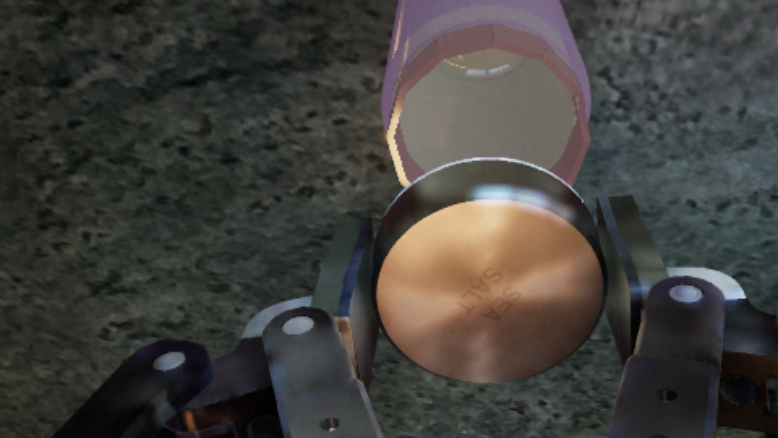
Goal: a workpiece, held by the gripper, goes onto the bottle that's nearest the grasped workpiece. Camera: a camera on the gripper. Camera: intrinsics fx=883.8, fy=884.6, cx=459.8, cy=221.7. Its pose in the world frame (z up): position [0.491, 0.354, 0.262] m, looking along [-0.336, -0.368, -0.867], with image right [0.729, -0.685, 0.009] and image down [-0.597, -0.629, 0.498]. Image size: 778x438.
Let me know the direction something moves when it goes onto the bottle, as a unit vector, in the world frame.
[0.00, 0.00, -1.00]
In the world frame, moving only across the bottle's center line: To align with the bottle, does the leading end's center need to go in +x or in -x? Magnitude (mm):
16 mm +x
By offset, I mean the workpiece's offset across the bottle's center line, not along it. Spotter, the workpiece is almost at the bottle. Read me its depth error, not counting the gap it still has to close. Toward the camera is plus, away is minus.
-24 mm
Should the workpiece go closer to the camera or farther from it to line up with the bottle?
Closer
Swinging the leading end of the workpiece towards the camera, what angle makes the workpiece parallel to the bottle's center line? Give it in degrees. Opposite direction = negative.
-2
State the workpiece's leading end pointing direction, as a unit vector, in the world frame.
[0.01, 0.03, -1.00]
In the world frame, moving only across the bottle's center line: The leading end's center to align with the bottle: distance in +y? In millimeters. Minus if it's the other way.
17
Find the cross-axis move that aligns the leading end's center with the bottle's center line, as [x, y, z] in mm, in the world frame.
[16.5, 17.2, 0.0]
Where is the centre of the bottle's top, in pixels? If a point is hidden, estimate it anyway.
(488, 138)
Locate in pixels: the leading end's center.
(486, 255)
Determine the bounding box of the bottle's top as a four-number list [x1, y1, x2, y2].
[389, 42, 589, 225]
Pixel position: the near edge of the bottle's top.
(481, 40)
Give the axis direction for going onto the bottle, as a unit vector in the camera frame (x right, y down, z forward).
[-0.01, -0.50, 0.87]
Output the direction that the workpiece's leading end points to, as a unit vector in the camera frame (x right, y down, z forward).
[-0.03, -0.52, 0.85]
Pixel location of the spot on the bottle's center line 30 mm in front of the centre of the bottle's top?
(495, 216)
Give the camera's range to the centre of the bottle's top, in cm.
16.8 cm
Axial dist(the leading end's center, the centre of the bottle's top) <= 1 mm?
No
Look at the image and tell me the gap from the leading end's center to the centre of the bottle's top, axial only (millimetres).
4
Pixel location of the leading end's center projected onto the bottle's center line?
(489, 147)
